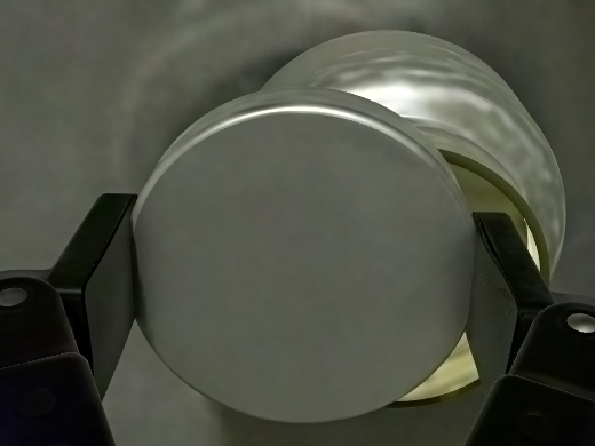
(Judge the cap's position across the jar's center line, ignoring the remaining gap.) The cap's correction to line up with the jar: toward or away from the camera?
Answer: Away
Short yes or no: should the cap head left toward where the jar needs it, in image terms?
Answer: No
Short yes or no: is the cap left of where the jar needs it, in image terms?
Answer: Yes
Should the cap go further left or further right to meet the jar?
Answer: right
